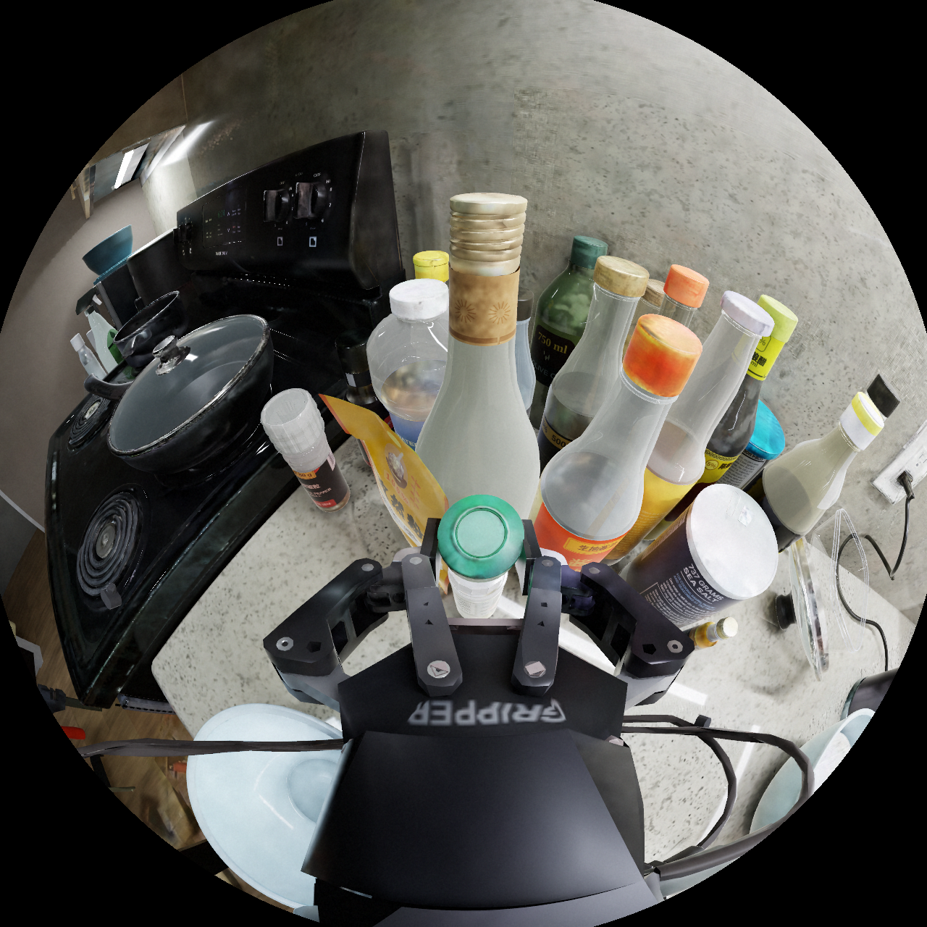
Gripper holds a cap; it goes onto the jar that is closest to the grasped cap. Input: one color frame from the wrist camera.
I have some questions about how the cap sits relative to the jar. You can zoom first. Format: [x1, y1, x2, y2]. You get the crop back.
[410, 490, 550, 630]
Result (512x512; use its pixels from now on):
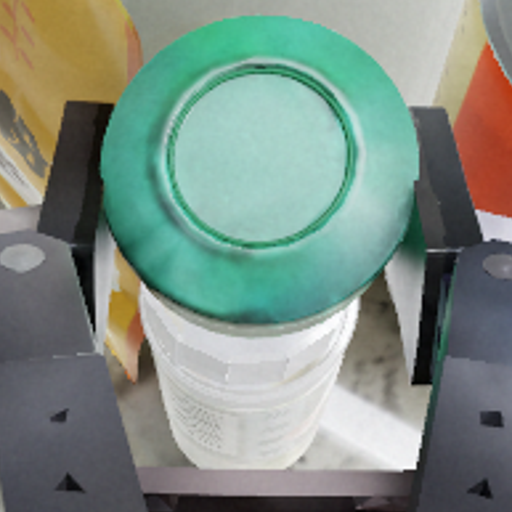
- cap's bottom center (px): (259, 195)
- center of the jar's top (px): (249, 259)
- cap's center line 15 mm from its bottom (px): (265, 163)
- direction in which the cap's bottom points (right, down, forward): [0.00, 0.49, 0.87]
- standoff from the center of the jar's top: 32 mm
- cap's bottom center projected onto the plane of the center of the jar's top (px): (251, 270)
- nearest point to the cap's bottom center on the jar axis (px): (257, 183)

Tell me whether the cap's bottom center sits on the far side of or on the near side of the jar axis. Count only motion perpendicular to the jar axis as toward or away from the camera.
near side

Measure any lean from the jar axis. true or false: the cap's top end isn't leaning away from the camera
true
